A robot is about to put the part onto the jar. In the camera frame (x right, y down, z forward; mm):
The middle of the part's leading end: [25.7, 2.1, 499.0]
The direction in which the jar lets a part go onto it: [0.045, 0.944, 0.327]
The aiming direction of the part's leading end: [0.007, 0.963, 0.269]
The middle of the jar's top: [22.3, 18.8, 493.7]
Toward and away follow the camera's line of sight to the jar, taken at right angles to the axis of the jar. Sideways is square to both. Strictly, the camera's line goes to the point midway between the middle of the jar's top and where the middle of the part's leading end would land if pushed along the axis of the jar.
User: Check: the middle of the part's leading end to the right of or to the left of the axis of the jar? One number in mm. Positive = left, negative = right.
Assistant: -4
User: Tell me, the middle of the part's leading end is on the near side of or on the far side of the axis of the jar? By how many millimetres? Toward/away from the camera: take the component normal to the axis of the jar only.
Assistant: far side, 11 mm
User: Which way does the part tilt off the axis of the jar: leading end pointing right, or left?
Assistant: left
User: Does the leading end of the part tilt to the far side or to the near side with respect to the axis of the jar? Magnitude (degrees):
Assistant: near side, 4 degrees
